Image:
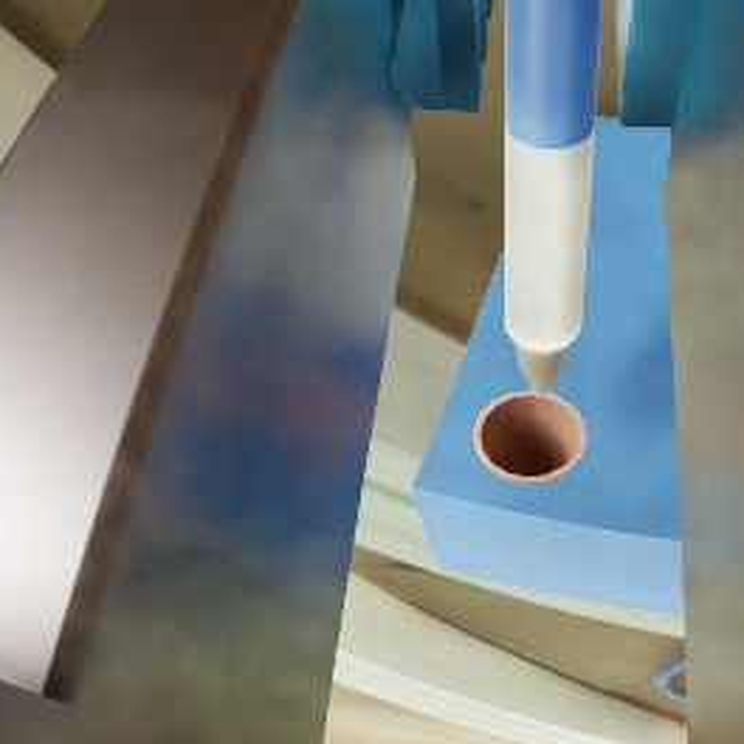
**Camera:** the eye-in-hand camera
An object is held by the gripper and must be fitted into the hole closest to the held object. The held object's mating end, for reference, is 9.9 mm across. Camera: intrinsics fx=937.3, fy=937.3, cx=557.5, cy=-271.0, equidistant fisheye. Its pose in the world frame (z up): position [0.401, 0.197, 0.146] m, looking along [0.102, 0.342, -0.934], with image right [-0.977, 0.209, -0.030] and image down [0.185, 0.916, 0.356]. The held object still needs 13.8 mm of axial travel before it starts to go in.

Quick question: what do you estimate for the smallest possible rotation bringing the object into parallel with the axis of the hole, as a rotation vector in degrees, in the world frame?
[-8, 2, 2]
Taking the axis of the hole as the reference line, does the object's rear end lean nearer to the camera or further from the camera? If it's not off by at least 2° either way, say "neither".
further
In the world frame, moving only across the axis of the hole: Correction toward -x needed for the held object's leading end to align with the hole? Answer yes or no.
no
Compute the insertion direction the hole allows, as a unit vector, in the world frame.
[0.20, 0.98, 0.00]
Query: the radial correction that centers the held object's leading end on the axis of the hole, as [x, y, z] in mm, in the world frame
[1.9, -0.4, 0.2]
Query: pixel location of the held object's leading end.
[540, 395]
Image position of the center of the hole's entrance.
[529, 435]
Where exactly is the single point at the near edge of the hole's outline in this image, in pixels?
[532, 477]
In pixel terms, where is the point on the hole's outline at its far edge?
[527, 394]
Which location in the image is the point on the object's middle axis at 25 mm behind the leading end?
[544, 284]
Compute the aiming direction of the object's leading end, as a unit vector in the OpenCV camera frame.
[-0.03, 0.97, 0.22]
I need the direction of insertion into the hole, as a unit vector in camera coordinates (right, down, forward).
[0.01, 0.93, 0.36]
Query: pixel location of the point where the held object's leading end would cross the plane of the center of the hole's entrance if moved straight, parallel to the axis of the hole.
[542, 434]
